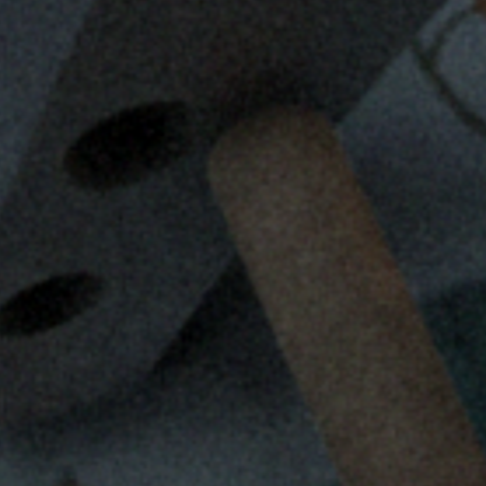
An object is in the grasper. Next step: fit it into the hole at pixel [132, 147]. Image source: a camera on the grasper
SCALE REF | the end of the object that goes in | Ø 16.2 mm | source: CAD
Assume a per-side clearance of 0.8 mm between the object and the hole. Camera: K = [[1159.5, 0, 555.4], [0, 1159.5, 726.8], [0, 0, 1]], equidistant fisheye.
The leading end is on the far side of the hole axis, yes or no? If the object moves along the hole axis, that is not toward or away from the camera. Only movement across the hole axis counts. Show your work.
Leading end at (258, 127), hole at (132, 147)
Gap along the axis ≈ 1.1 mm
Pushed straight in, it lands at (255, 120)
Its miss has a component of 24.3 px away from the camera
Scale that way ≈ 3.84 px/mm
Offset = 24.3 / 3.84 = 6.3 mm
Answer: Yes
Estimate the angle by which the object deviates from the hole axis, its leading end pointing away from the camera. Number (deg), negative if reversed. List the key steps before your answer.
If it were straight, the object would be seen about 62° from end-on
It's seen about 61° from end-on
Its tail end leans 62 - 61 = 1° towards the camera, so its leading end points away from the camera
Answer: 1
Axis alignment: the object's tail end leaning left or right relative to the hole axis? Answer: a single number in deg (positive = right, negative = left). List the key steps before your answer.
Leading end at (258, 127)
30 mm back along its center line: (350, 331)
If it were straight, that would be at (348, 333)
The difference has a component of 2.2 px right
At about 8.67 px/mm, that's 2.2 / 8.67 = 0.3 mm
Its tail end leans asin(0.3 / 30) = 1° that way, so its leading end points left
Answer: 1
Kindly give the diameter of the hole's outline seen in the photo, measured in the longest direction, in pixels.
152
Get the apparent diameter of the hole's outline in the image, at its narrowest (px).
71
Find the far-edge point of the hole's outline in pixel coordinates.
(148, 177)
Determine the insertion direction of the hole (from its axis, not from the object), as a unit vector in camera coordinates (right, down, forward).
[-0.41, -0.91, -0.09]
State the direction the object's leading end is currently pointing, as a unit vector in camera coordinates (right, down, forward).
[-0.42, -0.91, -0.07]
